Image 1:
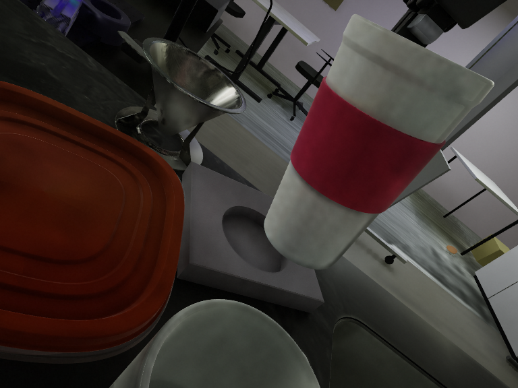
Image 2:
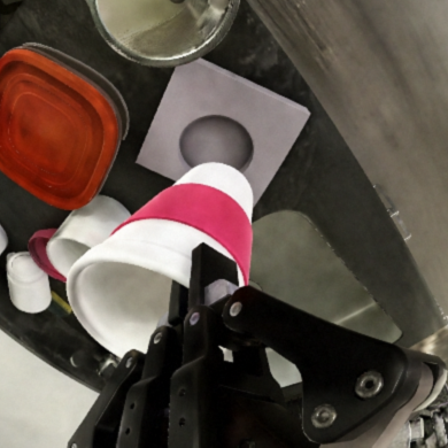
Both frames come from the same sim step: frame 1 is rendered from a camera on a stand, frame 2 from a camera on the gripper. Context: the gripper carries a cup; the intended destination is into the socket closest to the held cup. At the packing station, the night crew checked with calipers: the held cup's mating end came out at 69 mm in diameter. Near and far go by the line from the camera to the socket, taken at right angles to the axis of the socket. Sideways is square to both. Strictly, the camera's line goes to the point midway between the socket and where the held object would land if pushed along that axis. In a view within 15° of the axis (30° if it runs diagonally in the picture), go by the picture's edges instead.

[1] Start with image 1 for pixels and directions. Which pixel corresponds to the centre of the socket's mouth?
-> (257, 237)

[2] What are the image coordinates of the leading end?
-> (300, 238)

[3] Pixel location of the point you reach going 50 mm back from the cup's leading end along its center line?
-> (330, 192)

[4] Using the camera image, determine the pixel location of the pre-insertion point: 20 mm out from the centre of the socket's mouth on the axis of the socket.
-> (270, 223)

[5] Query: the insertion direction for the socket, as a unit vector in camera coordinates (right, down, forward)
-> [-0.57, 0.66, 0.49]

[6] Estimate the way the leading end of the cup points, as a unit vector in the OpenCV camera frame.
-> [-0.38, 0.77, 0.52]

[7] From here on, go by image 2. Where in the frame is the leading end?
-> (215, 196)

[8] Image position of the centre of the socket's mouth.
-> (215, 150)

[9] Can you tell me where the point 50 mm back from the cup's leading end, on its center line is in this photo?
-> (202, 223)

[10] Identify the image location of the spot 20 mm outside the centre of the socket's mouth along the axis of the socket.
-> (214, 160)

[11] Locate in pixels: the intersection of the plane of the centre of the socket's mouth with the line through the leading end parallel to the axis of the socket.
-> (217, 176)

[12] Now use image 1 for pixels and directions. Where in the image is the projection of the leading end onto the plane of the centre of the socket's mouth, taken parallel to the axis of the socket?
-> (274, 263)

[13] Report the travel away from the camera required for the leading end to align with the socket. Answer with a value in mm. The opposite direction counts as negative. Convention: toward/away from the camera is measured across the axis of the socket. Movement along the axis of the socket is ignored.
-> 9.4

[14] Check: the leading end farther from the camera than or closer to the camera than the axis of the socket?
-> closer

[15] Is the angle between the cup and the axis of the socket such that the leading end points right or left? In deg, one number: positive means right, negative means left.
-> 12

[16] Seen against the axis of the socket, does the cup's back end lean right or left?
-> left
